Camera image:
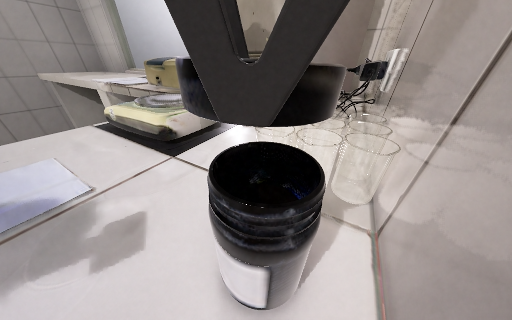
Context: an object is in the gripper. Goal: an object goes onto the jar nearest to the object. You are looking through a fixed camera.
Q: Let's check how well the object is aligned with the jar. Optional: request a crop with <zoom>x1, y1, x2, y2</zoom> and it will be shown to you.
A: <zoom>140, 70, 390, 320</zoom>
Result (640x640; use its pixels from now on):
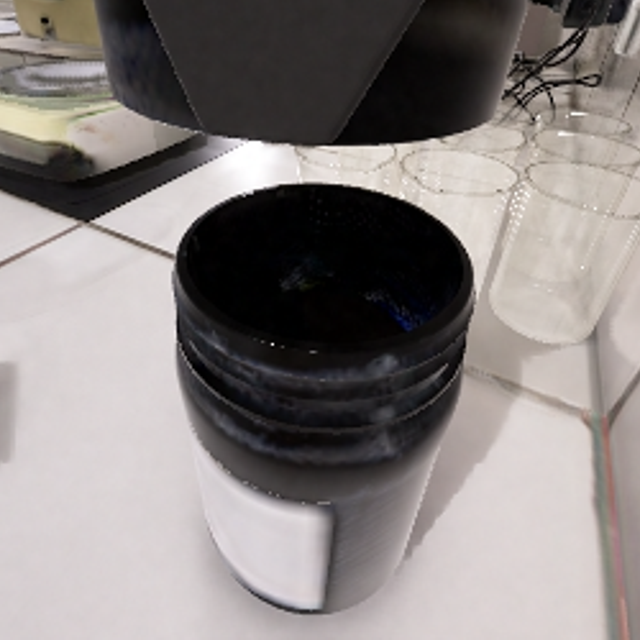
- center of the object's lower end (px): [303, 85]
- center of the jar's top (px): [322, 242]
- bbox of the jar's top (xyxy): [175, 181, 475, 353]
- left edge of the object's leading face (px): [124, 74]
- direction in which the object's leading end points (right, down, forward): [-0.04, 0.86, 0.52]

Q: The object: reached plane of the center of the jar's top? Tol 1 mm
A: no
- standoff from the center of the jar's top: 28.4 mm
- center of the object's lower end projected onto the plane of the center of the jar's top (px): [300, 221]

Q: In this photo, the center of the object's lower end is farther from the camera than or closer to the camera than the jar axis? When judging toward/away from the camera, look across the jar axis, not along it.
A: farther

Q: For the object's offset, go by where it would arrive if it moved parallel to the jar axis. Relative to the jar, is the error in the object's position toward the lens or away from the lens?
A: Away from the lens

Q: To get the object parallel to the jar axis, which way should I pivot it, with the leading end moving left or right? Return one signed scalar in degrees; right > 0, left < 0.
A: 2
